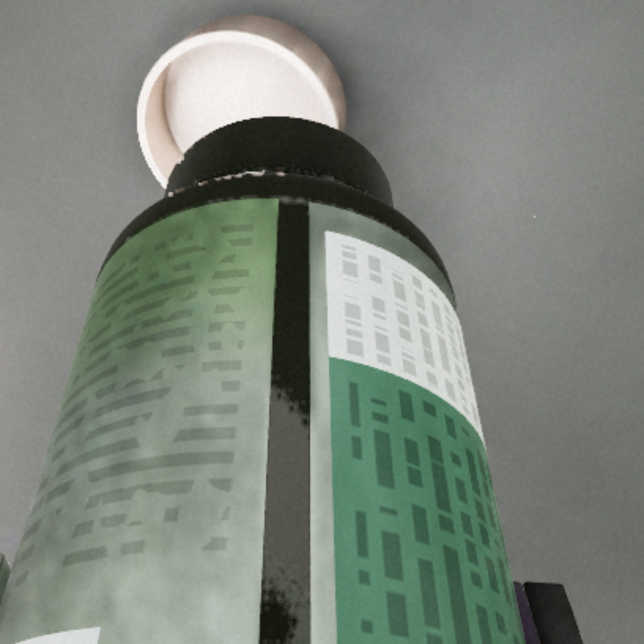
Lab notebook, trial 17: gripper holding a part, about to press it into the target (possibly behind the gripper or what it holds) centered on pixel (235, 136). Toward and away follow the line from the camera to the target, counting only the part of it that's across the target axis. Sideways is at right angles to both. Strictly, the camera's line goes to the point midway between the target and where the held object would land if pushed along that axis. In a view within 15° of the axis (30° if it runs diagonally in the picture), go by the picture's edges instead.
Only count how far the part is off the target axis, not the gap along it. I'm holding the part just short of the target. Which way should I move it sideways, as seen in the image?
Left.
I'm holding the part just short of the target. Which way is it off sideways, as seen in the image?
Right.
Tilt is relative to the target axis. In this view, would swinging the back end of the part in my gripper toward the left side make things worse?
No
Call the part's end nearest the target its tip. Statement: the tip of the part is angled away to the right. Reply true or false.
false
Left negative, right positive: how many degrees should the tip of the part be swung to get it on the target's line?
13°
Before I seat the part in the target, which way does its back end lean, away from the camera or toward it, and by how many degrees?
Away from the camera, by 7 degrees.
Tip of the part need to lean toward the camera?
No
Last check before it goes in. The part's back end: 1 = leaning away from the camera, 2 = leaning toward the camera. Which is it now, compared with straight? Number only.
1
